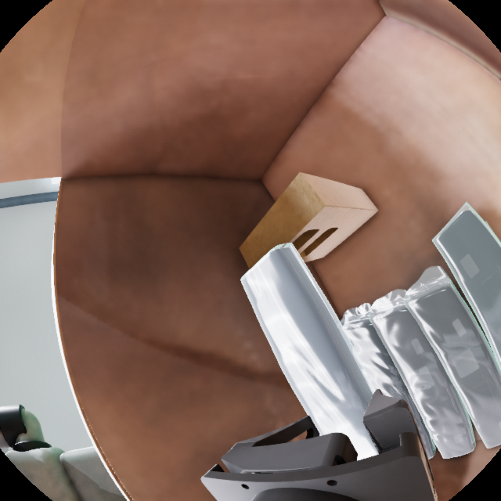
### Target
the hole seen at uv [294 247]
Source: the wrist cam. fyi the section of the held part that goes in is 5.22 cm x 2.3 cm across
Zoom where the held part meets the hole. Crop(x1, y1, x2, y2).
crop(110, 180, 420, 490)
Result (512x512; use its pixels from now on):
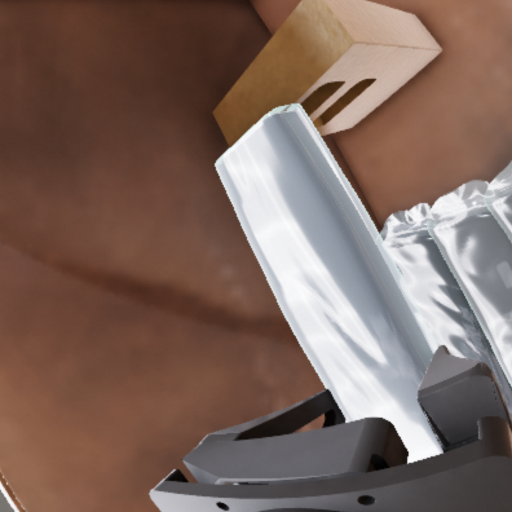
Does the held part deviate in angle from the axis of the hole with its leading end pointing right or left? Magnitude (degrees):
1° left
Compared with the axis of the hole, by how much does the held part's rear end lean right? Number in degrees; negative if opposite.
1
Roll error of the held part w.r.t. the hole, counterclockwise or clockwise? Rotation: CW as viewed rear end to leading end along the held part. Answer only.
Clockwise
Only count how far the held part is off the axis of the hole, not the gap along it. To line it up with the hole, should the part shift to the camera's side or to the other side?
the other side
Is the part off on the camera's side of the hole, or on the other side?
the camera's side
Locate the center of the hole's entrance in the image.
(303, 111)
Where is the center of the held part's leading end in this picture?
(253, 136)
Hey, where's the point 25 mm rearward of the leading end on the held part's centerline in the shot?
(279, 181)
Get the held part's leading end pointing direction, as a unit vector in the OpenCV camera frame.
[-0.46, -0.82, 0.34]
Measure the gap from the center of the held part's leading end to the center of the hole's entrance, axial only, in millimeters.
5.6
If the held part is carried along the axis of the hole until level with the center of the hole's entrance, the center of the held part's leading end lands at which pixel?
(248, 126)
